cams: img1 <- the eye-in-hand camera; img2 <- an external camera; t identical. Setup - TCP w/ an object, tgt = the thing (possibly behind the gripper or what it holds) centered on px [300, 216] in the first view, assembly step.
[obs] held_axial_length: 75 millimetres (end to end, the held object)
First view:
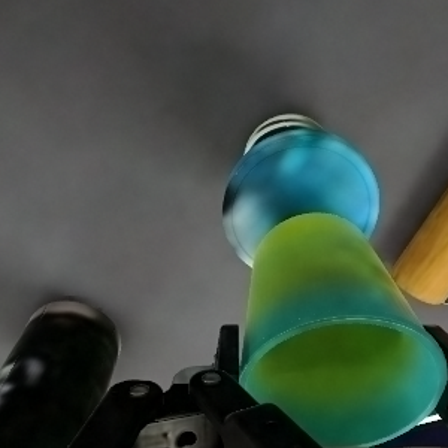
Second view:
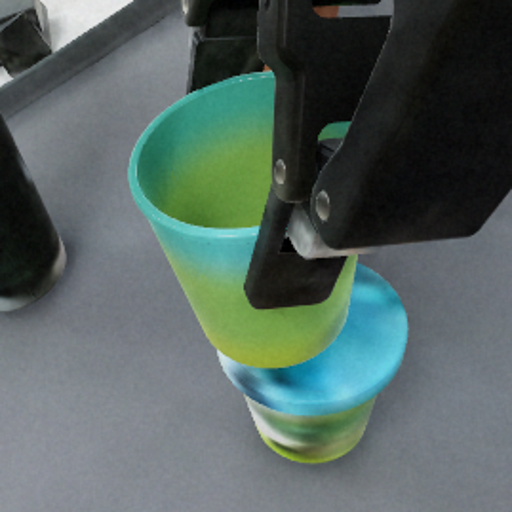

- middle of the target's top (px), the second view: [306, 320]
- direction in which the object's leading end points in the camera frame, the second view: [0.27, 0.57, 0.77]
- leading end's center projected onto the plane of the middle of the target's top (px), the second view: [275, 339]
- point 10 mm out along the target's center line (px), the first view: [302, 226]
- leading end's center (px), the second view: [272, 310]
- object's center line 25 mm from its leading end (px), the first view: [318, 297]
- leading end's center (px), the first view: [310, 262]
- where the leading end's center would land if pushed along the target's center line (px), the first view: [306, 242]
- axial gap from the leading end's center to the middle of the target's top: 18.1 mm
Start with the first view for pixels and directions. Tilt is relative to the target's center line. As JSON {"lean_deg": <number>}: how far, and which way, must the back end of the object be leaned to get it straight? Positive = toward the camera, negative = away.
{"lean_deg": 2.2}
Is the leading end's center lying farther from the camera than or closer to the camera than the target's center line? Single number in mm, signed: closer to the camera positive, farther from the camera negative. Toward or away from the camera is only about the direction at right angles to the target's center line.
-14.4
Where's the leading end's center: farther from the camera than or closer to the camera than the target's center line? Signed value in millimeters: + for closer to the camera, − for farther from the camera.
-14.4
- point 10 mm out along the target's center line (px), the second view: [306, 305]
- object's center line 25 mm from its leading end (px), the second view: [265, 265]
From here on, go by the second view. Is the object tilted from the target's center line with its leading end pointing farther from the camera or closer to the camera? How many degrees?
0.9° farther
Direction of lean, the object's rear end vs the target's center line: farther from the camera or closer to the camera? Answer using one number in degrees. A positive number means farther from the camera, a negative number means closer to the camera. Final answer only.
-0.9
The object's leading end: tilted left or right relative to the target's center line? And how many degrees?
2.0° right
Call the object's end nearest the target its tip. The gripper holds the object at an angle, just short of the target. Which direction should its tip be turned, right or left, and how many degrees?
Left, 2.0 degrees
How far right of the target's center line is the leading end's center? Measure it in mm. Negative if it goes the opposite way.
-12.0
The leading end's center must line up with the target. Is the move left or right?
right
